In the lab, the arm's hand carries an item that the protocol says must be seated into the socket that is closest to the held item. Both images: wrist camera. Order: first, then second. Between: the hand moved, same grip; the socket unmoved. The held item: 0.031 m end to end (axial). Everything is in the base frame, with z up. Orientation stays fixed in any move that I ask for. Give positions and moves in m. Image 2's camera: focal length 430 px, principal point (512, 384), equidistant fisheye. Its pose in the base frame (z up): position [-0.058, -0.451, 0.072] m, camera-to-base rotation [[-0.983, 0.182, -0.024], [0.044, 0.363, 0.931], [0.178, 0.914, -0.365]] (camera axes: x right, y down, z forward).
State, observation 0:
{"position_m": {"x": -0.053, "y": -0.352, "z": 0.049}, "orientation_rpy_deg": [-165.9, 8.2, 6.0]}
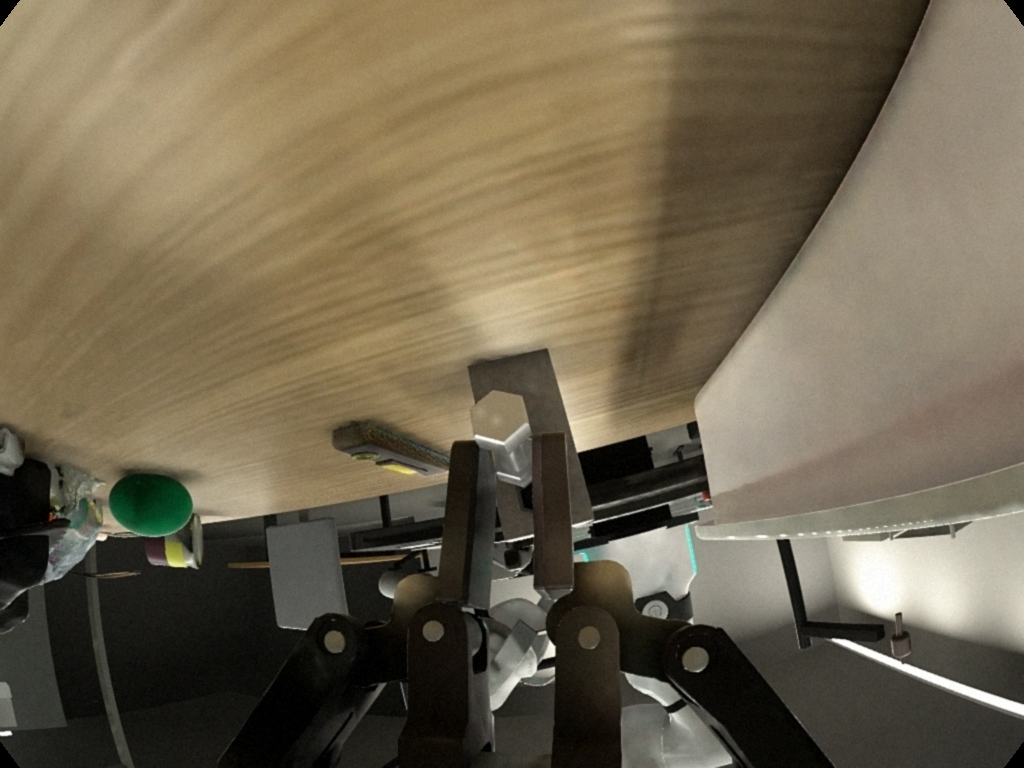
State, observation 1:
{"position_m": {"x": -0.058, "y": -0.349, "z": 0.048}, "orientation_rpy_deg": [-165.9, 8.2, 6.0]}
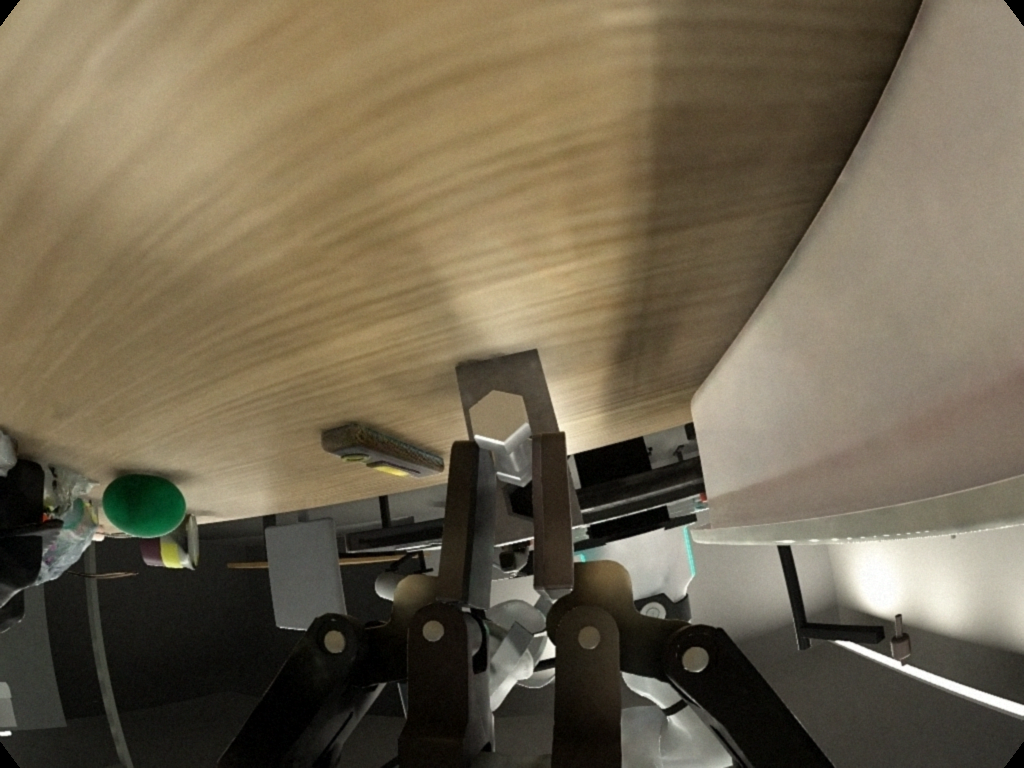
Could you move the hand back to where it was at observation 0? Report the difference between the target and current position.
{"x": 0.005, "y": -0.003, "z": 0.001}
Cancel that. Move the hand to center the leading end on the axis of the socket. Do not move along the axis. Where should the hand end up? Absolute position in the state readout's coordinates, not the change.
{"x": -0.060, "y": -0.349, "z": 0.053}
